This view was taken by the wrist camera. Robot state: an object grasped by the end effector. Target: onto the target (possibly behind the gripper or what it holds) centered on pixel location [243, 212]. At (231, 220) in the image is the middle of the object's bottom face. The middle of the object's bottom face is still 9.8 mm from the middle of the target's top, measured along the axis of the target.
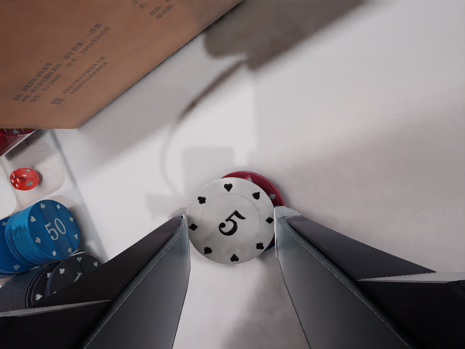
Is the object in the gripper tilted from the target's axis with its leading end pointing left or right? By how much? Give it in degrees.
23° left
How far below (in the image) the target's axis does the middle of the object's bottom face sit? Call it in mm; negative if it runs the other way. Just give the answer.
+1
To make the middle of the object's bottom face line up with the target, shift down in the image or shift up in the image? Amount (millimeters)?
1 mm up
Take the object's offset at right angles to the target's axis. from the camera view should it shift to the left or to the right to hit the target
to the right
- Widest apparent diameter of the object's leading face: 89 px
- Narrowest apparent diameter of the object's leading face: 84 px
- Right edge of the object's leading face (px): (275, 220)
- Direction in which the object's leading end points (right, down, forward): [-0.02, -0.18, 0.98]
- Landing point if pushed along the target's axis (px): (238, 213)
